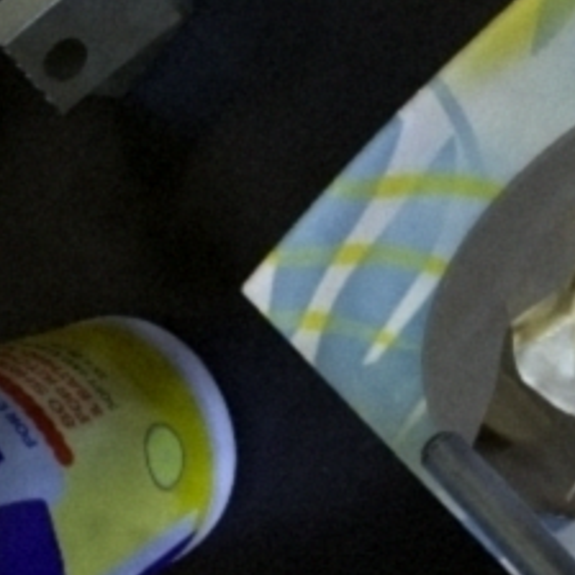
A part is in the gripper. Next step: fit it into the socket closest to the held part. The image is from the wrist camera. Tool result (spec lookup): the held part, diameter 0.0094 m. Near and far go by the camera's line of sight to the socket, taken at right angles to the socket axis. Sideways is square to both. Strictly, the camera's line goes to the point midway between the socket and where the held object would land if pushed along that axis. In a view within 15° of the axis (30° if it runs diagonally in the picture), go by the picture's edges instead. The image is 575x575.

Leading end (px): [432, 441]
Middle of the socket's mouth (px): [65, 59]
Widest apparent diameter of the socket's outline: 49 px
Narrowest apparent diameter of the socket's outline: 38 px
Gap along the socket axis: 174 mm
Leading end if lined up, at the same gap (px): [437, 428]
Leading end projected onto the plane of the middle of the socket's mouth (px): [66, 71]

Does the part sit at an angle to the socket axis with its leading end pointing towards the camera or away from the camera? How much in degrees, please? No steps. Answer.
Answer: Away, 2°
